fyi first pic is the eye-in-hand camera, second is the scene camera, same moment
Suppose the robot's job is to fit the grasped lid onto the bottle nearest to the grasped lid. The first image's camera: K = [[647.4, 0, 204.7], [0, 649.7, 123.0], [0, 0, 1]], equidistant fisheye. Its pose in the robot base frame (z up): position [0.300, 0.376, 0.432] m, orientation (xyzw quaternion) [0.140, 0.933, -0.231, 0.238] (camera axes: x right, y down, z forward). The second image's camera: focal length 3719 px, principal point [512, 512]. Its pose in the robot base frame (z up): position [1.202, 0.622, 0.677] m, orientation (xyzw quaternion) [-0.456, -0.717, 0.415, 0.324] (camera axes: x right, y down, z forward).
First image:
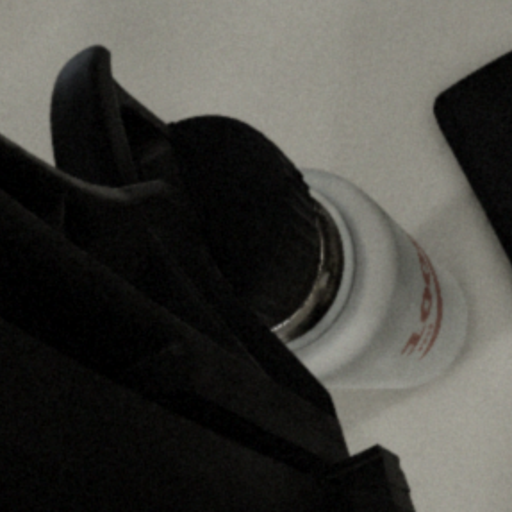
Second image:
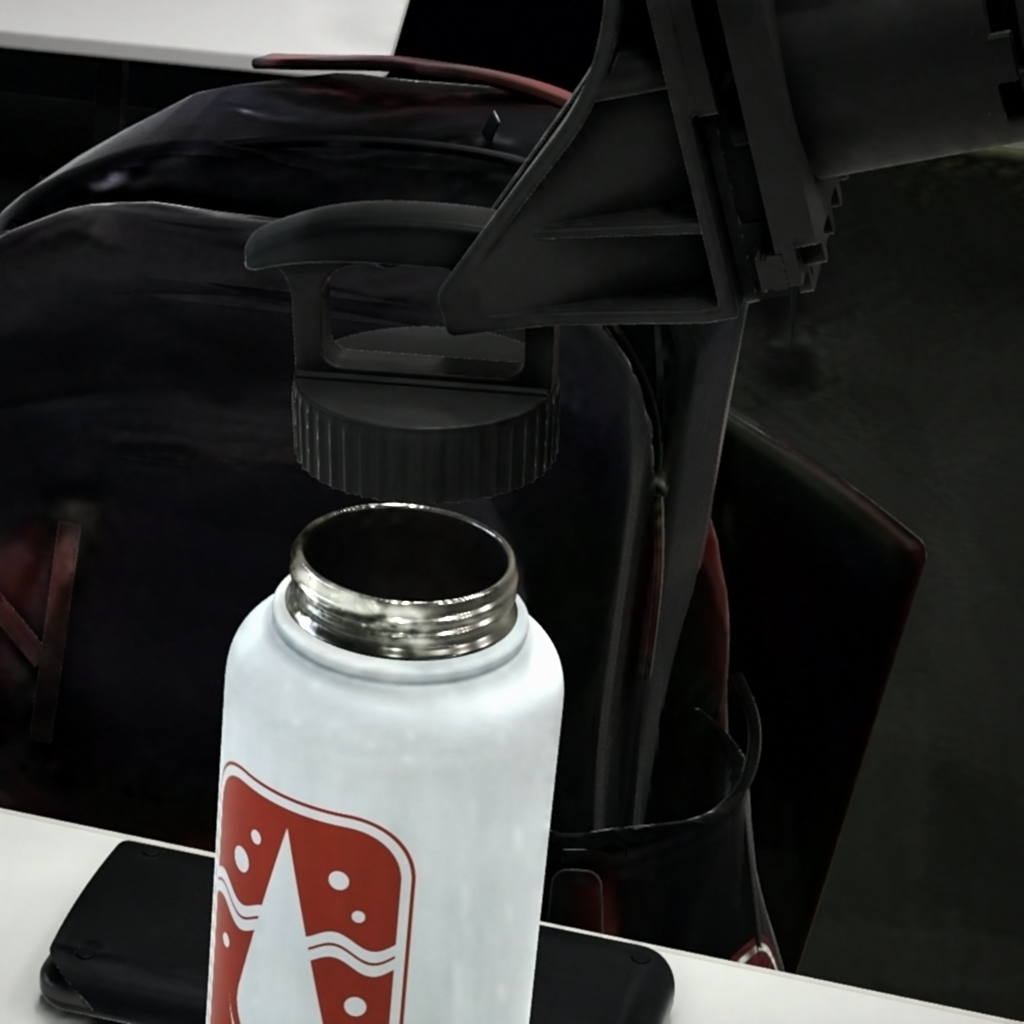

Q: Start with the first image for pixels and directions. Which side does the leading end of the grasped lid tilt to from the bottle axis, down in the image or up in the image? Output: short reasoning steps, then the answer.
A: Leading end at [217, 241]
50 mm back along its center line: [119, 183]
If it were straight, that would be at [120, 197]
The difference has a component of 12.5 px up in the image
At about 3.91 px/mm, that's 12.5 / 3.91 = 3.2 mm
Its rear end leans asin(3.2 / 50) = 4° that way, so its leading end points down in the image
So: down
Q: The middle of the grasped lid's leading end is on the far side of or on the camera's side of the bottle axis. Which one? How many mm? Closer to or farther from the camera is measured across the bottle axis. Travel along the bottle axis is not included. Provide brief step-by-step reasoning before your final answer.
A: The first image: leading end at [217, 241], bottle at [247, 256]
The second image: leading end at [426, 450], bottle at [405, 551]
Let g be the gap along the axis, d the offset away from the first image's camera, and s the offset downward in the first image
s ≈ -0.7 mm
In the first image it looks 10.6 mm out along the axis: 0.49 g + 0.87 d = 10.6
In the second image it looks 26.7 mm out along the axis: 0.89 g - 0.23 d - 0.39 s = 26.7
Solving: g = 28.7 mm, d = -4.0 mm
So: 4.0 mm to the camera's side
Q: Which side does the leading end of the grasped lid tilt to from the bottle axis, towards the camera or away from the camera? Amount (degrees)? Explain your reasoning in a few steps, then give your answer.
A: If it were straight, the grasped lid would be seen about 33° from end-on
It's seen about 36° from end-on
Its rear end leans 36 - 33 = 3° away from the camera, so its leading end points towards the camera
So: 3 degrees towards
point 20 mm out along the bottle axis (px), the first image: [220, 245]
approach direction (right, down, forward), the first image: [0.51, 0.37, 0.78]
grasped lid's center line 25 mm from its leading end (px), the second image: [426, 361]
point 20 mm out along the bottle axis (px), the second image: [411, 483]
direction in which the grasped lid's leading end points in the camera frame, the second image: [-0.01, 0.91, 0.42]
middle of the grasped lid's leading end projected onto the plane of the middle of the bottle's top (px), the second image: [418, 547]
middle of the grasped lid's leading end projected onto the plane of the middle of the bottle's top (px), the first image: [257, 258]
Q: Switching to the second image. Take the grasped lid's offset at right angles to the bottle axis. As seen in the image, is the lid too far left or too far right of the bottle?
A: Too far right
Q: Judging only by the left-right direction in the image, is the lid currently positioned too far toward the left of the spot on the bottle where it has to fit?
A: No
